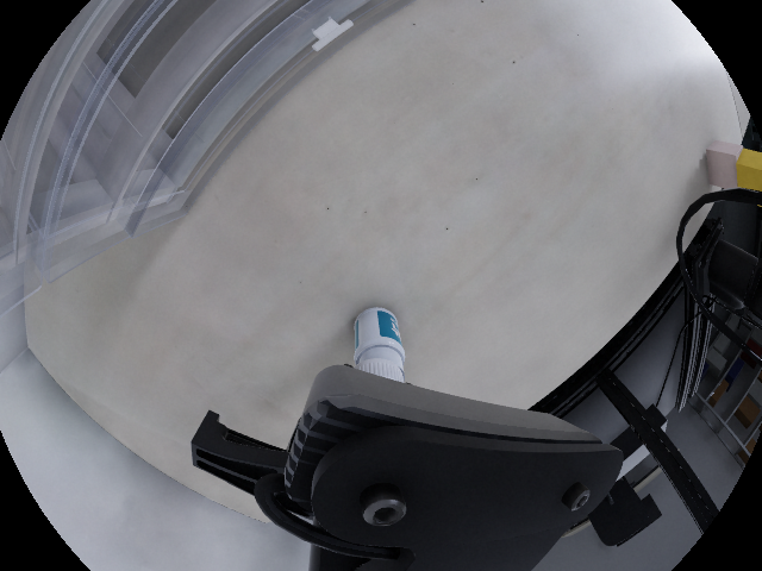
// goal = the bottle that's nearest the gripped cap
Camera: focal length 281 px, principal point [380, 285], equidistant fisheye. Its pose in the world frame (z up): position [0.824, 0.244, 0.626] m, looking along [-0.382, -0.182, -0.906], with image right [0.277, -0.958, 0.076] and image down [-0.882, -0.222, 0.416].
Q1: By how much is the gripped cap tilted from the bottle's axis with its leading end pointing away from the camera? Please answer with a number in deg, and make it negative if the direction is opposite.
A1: +3
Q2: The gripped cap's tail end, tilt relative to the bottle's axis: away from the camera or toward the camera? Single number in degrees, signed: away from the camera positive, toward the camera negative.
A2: -3
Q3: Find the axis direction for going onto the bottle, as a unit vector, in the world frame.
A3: [0.00, 0.00, -1.00]
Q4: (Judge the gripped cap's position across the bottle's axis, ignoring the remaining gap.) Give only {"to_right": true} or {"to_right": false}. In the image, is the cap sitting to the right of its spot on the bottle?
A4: {"to_right": false}
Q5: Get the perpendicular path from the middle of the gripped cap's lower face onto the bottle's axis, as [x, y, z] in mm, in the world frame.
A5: [-0.7, -4.7, 0.0]
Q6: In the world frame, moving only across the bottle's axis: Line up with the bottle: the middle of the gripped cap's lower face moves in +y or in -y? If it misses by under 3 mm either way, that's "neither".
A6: -y
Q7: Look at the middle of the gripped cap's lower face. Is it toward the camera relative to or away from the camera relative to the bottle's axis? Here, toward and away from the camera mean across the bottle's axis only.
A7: Toward
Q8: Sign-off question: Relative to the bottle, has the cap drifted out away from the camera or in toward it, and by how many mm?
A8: In toward the camera, 2 mm
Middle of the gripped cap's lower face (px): [375, 379]
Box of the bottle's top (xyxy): [359, 362, 404, 394]
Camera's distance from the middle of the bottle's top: 19.3 cm
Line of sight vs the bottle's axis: 44 deg
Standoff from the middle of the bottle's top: 1 mm
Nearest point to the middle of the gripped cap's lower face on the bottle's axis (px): [382, 380]
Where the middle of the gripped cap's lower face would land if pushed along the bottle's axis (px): [375, 377]
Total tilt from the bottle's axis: 3 deg
